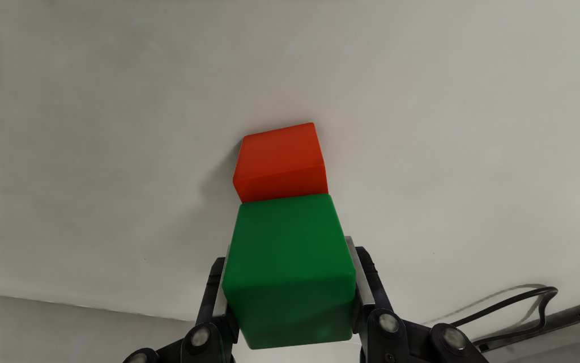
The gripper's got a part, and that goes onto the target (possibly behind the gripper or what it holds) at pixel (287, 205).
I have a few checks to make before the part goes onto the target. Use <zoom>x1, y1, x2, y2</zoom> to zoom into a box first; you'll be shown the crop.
<zoom>100, 83, 380, 363</zoom>
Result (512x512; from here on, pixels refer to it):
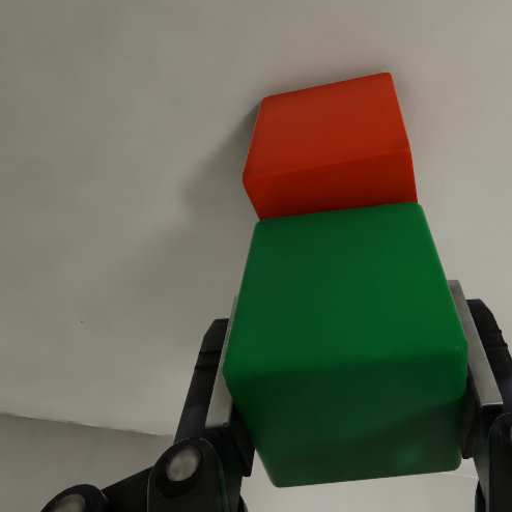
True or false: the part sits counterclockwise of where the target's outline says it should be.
False.
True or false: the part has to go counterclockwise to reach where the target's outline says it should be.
True.
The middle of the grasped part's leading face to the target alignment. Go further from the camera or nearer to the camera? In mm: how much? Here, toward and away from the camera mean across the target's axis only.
14.4 mm nearer
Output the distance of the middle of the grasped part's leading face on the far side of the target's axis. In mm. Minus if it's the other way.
14.4
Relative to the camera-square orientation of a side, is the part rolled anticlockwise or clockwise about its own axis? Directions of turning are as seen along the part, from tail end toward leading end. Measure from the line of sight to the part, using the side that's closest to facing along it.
anticlockwise
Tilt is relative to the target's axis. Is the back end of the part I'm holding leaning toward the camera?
Yes.
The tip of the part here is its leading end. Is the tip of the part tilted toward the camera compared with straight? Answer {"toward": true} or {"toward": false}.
{"toward": false}
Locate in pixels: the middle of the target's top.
(341, 224)
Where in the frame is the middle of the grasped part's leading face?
(346, 270)
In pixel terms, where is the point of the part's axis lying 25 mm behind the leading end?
(350, 335)
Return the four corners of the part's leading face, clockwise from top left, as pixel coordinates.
(253, 217), (420, 197), (423, 314), (286, 329)
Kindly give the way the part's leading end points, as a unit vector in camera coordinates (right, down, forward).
[-0.04, -0.53, 0.85]
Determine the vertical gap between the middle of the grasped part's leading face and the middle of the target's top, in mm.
6.4
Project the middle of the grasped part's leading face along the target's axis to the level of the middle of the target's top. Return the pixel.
(346, 255)
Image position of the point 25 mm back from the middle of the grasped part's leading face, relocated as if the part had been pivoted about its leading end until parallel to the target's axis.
(349, 342)
